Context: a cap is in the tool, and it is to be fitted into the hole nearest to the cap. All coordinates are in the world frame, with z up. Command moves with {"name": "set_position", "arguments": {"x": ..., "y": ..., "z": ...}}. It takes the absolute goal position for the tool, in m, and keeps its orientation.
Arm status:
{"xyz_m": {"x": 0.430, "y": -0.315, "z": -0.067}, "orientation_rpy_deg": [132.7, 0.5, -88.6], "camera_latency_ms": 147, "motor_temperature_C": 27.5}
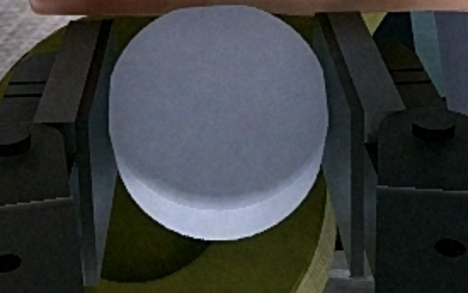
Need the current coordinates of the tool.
{"x": 0.430, "y": -0.315, "z": -0.067}
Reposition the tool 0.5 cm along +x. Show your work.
Now at {"x": 0.430, "y": -0.315, "z": -0.067}
Move by {"x": 0.005, "y": 0.000, "z": 0.000}
x: 0.430 + 0.005 = 0.435
y: -0.315 + 0.000 = -0.315
z: -0.067 + 0.000 = -0.067
Answer: {"name": "set_position", "arguments": {"x": 0.435, "y": -0.315, "z": -0.067}}
